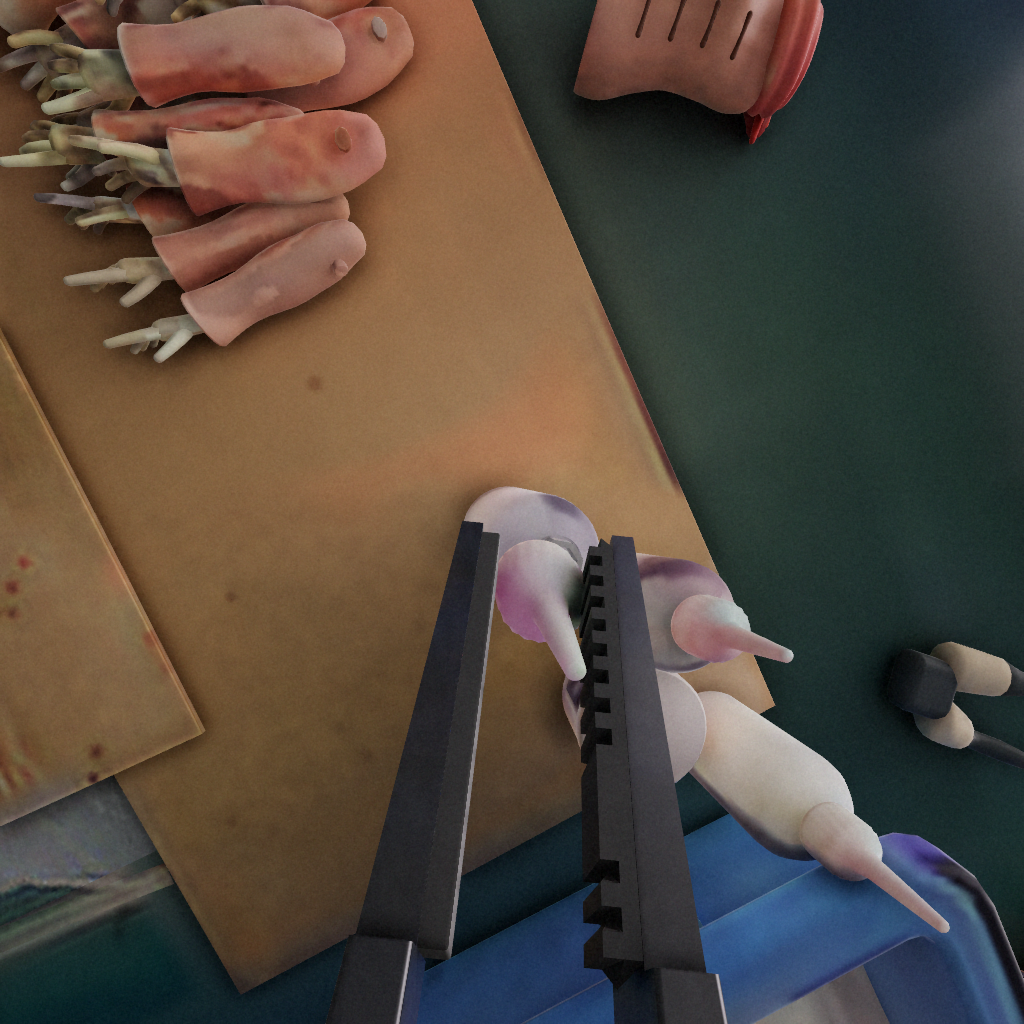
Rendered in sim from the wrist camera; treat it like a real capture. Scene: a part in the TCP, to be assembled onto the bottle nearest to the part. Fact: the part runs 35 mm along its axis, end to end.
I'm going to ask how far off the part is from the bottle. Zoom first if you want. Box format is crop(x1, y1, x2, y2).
crop(410, 480, 630, 700)
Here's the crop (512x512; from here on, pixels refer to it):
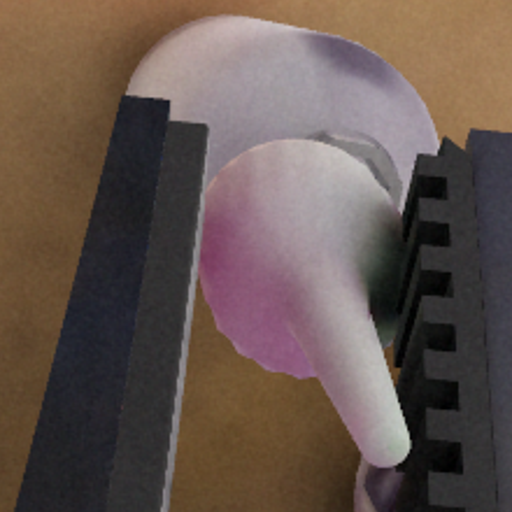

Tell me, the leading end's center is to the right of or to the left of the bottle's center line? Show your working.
Leading end at (290, 232), bottle at (345, 197)
Gap along the axis ≈ 28.4 mm
Pushed straight on, it lands at (252, 181)
Its miss has a component of 93.2 px to the left
Scale that way ≈ 9.33 px/mm
Offset = 93.2 / 9.33 = 10.0 mm
Answer: left

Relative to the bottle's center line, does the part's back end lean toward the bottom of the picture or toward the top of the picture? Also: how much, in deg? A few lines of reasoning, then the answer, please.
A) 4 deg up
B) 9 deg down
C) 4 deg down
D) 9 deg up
Leading end at (290, 232)
30 mm back along its center line: (362, 404)
If it were straight, that would be at (364, 328)
The difference has a component of 77.3 px toward the bottom of the picture
At about 16.73 px/mm, that's 77.3 / 16.73 = 4.6 mm
Its back end leans asin(4.6 / 30) = 9° that way, so its leading end points toward the top of the picture
Answer: B

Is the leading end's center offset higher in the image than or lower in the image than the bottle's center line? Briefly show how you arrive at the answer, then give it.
Leading end at (290, 232), bottle at (345, 197)
Gap along the axis ≈ 28.4 mm
Pushed straight on, it lands at (252, 181)
Its miss has a component of 17.0 px toward the top of the picture
Scale that way ≈ 9.35 px/mm
Offset = 17.0 / 9.35 = 1.8 mm
Answer: higher
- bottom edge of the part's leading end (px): (288, 326)
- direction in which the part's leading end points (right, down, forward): [-0.10, -0.21, 0.97]
